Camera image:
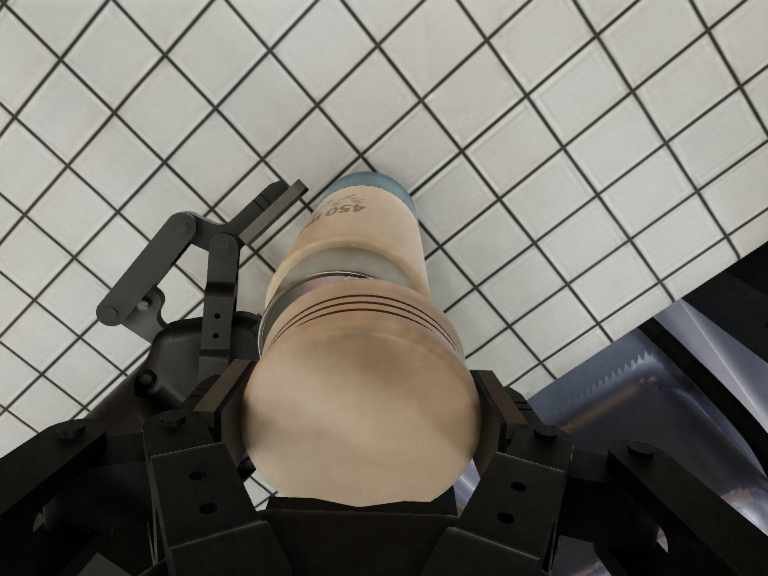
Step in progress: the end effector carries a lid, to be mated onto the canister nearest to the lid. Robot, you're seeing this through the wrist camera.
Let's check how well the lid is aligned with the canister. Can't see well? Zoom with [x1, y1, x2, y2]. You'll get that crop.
[160, 206, 530, 576]
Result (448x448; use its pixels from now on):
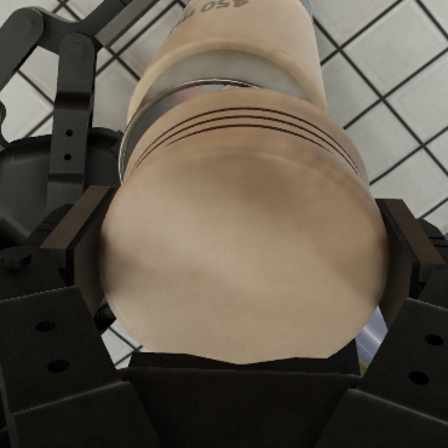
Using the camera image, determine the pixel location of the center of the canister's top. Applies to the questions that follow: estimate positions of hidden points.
(220, 174)
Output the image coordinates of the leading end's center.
(246, 200)
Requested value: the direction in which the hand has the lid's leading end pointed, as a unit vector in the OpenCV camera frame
[-0.02, -0.38, 0.92]
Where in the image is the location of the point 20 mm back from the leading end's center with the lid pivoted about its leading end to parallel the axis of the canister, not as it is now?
(241, 246)
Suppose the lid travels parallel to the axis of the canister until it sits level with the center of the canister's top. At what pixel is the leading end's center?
(248, 184)
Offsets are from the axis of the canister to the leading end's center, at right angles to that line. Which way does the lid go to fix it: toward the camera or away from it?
Toward the camera, 1.8 mm.
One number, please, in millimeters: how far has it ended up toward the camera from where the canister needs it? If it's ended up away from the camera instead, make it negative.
-1.8 mm
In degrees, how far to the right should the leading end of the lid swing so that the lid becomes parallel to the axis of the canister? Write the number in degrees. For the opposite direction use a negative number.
2
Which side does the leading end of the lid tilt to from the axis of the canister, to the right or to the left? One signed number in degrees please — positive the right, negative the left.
-2
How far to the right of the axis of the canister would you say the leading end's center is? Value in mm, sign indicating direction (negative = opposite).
8.2
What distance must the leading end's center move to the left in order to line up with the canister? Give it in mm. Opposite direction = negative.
8.2
